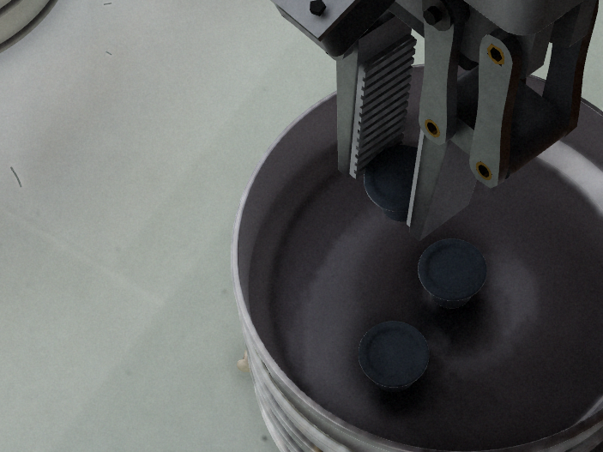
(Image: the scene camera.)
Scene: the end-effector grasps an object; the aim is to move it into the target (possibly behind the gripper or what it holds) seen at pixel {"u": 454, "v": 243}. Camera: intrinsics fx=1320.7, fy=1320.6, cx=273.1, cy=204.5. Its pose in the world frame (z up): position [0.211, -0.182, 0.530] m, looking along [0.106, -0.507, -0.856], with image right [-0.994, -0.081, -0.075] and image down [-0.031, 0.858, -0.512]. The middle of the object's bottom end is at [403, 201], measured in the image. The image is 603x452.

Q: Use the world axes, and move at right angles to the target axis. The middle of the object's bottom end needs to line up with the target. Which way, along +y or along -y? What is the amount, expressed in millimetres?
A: +y, 5.9 mm

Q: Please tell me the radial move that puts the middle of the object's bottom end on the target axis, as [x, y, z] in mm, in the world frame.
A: [-17.8, 5.9, 0.0]

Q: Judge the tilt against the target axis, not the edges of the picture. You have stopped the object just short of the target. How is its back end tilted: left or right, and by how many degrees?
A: Left, 3°

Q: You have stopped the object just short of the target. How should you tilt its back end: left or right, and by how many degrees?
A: Right, 3°

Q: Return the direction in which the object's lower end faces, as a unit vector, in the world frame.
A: [-0.06, -0.04, -1.00]

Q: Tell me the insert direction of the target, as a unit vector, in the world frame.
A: [0.00, 0.00, -1.00]

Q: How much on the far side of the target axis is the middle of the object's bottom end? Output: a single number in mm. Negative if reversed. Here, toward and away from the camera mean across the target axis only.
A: 5.4

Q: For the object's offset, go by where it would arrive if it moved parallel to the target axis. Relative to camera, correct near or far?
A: Near

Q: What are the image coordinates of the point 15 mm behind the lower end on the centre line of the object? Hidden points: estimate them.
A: [401, 179]

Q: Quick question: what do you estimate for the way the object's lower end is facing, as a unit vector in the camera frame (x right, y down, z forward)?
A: [0.14, 0.48, 0.87]

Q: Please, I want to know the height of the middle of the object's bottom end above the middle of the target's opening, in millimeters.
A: 17.8 mm

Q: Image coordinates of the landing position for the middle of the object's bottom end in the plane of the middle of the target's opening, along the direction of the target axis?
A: [403, 227]

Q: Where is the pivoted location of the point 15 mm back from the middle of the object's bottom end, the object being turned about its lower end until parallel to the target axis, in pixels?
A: [404, 178]

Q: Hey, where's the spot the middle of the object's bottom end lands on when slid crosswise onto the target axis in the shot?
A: [456, 218]
